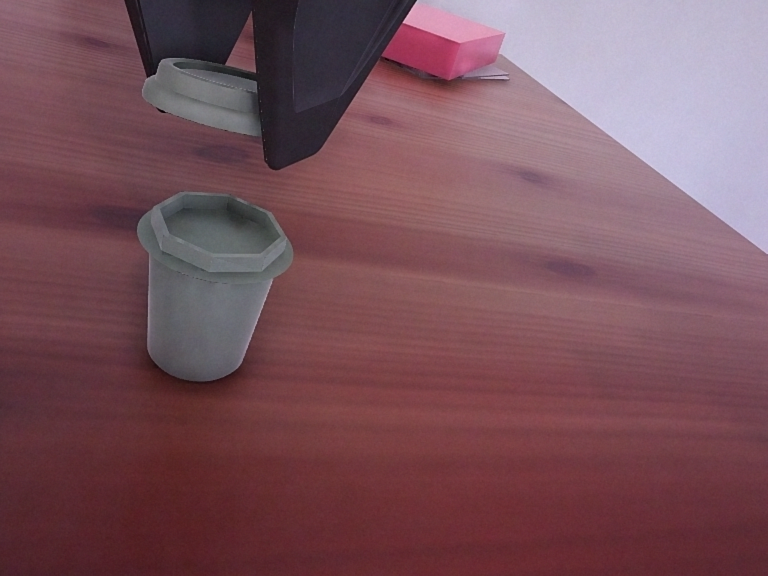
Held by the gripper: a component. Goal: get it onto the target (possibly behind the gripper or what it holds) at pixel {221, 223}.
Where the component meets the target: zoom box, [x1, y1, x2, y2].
[80, 20, 380, 320]
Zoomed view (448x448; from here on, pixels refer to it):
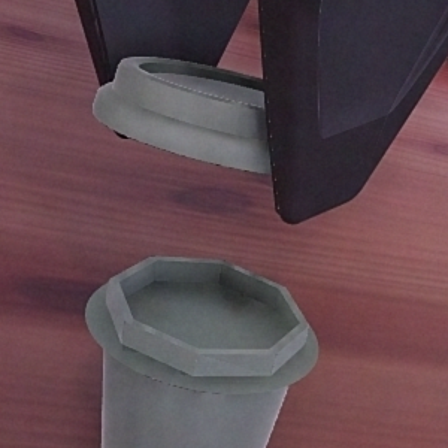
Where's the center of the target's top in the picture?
(211, 303)
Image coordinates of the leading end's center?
(230, 140)
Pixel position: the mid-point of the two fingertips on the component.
(229, 163)
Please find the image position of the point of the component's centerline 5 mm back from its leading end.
(236, 103)
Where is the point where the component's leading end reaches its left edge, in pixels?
(93, 108)
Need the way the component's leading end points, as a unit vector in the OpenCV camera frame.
[-0.25, 0.89, 0.38]
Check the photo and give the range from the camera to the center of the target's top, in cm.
15.4 cm
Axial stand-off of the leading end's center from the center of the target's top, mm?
26.4 mm
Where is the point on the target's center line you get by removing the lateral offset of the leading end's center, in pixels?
(243, 141)
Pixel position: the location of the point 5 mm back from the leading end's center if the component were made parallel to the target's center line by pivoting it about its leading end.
(236, 105)
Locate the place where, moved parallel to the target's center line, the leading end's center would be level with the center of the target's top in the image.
(199, 303)
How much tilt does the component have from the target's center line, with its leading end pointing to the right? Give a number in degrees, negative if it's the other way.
1.3
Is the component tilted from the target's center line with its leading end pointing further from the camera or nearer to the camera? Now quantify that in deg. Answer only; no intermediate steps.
Nearer, 9.4°
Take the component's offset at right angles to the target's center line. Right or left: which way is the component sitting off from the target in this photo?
left
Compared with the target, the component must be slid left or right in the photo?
Right
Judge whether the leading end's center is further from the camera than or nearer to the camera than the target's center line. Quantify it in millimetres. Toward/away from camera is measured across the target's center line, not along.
Nearer, 0.9 mm
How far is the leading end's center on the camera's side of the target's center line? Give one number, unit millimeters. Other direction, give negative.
0.9
